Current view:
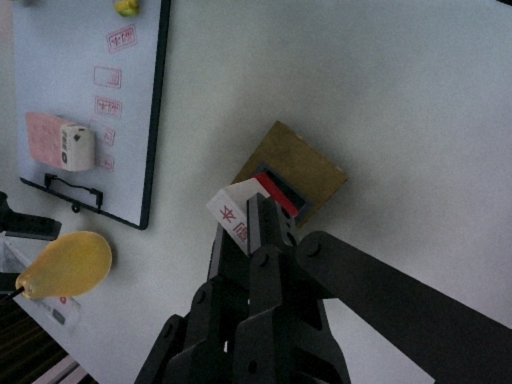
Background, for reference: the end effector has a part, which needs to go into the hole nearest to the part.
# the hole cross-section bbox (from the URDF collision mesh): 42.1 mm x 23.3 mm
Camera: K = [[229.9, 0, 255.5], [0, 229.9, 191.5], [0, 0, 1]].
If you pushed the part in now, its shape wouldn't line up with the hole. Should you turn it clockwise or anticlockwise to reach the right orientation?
Turn it anticlockwise.
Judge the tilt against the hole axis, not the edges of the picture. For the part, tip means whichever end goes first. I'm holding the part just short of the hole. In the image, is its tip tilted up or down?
Down
